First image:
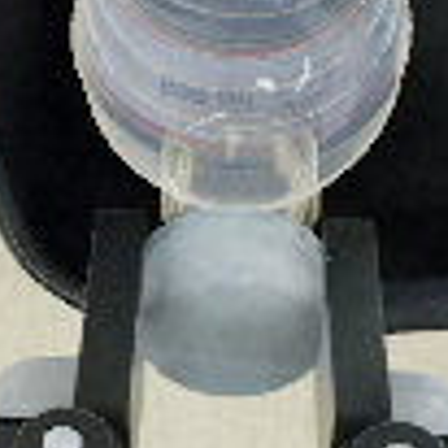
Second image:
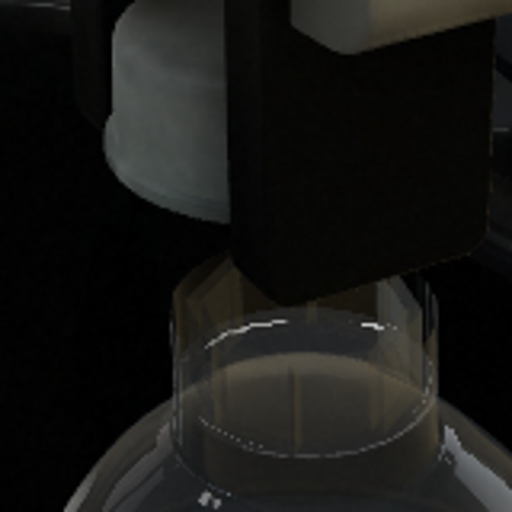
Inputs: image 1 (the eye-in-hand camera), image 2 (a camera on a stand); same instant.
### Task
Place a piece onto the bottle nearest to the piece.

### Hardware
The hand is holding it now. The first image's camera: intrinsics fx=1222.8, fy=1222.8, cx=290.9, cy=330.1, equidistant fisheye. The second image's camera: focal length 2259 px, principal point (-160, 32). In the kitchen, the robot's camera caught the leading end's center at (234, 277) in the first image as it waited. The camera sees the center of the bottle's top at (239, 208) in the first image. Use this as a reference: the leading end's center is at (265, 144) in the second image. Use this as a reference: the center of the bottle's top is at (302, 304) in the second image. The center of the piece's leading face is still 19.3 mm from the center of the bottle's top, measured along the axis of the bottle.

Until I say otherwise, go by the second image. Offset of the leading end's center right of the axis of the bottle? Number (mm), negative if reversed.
-2.9
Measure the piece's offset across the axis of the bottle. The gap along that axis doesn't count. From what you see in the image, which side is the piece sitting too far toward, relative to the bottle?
The left
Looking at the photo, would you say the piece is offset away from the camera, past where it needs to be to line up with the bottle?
No
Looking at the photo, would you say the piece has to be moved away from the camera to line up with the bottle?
Yes
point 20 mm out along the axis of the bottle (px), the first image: (239, 299)
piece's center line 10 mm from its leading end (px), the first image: (233, 329)
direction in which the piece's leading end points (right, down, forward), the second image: [0.10, 0.89, 0.44]
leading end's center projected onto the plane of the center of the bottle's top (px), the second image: (271, 320)
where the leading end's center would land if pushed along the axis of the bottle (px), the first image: (234, 190)
